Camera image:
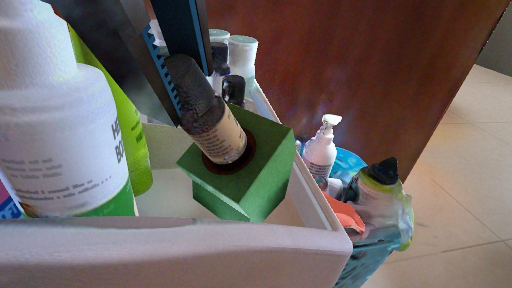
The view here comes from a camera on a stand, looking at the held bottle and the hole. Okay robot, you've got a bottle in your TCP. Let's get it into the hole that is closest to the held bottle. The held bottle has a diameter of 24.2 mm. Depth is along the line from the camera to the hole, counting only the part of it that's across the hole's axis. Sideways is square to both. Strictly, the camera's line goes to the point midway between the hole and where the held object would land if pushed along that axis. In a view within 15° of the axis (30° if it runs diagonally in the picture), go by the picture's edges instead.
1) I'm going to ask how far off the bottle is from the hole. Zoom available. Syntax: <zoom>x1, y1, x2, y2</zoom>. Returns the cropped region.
<zoom>130, 40, 300, 210</zoom>
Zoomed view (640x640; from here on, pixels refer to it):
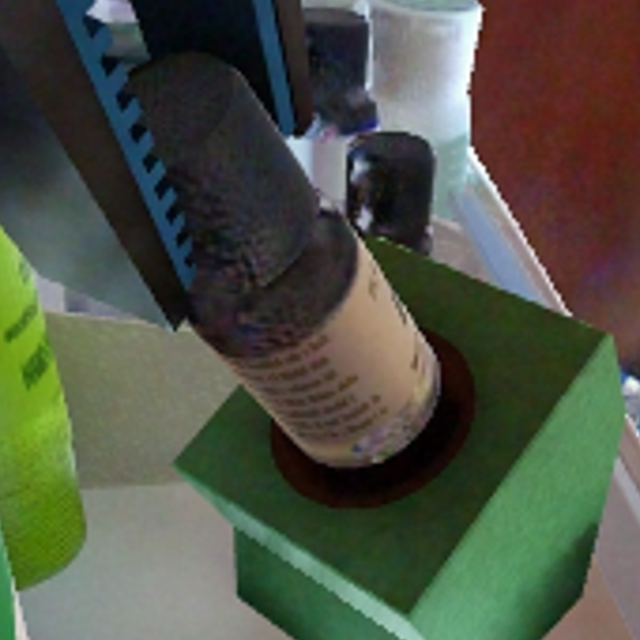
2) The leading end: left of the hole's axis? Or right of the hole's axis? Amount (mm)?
right, 0.5 mm
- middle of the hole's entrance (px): (370, 411)
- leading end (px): (367, 399)
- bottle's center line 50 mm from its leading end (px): (191, 170)
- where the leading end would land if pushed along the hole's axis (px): (373, 410)
